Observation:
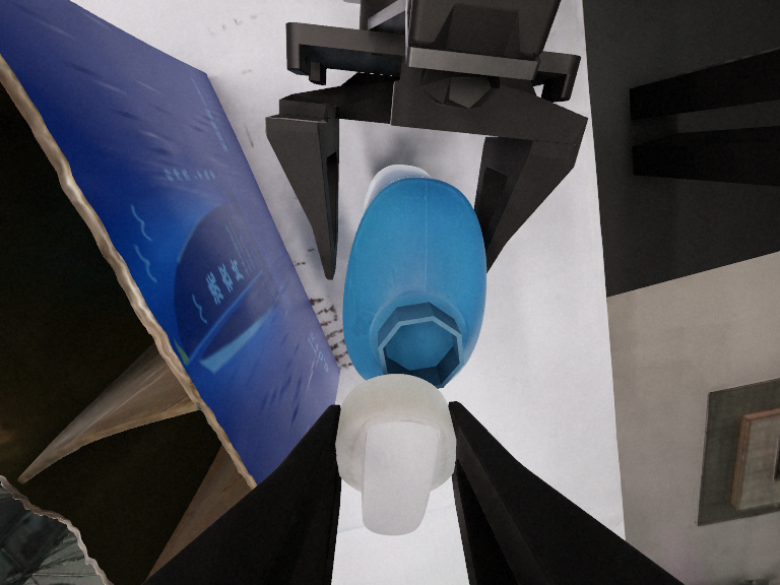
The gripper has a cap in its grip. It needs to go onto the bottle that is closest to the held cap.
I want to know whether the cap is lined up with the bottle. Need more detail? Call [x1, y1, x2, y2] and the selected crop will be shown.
[290, 230, 570, 510]
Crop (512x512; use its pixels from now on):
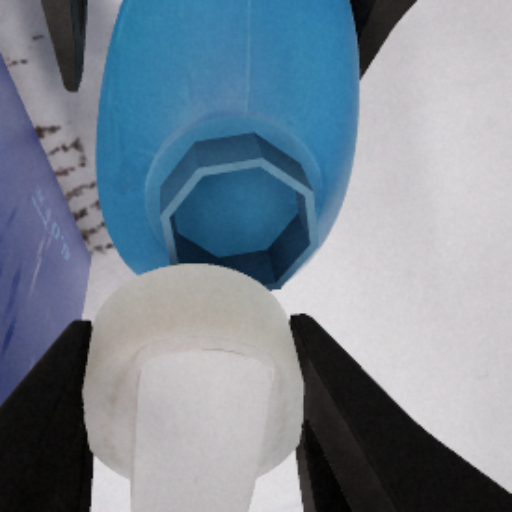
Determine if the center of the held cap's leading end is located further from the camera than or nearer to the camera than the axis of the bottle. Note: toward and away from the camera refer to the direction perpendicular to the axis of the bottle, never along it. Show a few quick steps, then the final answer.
Leading end at (190, 342), bottle at (241, 231)
Gap along the axis ≈ 9.0 mm
Pushed straight on, it lands at (188, 307)
Its miss has a component of 69.6 px further from the camera
Scale that way ≈ 5.11 px/mm
Offset = 69.6 / 5.11 = 13.6 mm
Answer: further
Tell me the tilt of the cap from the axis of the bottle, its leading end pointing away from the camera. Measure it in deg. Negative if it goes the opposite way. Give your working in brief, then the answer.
If it were straight, the cap would be seen about 39° from end-on
It's seen about 45° from end-on
Its back end leans 45 - 39 = 6° further from the camera, so its leading end points nearer to the camera
Answer: -6
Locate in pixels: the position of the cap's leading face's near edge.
(178, 263)
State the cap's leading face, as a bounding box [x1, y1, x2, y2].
[90, 262, 290, 413]
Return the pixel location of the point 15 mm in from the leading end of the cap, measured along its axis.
(194, 423)
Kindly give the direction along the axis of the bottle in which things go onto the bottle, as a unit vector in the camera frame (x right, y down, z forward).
[-0.03, -0.35, 0.94]
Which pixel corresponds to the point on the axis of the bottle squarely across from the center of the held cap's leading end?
(247, 261)
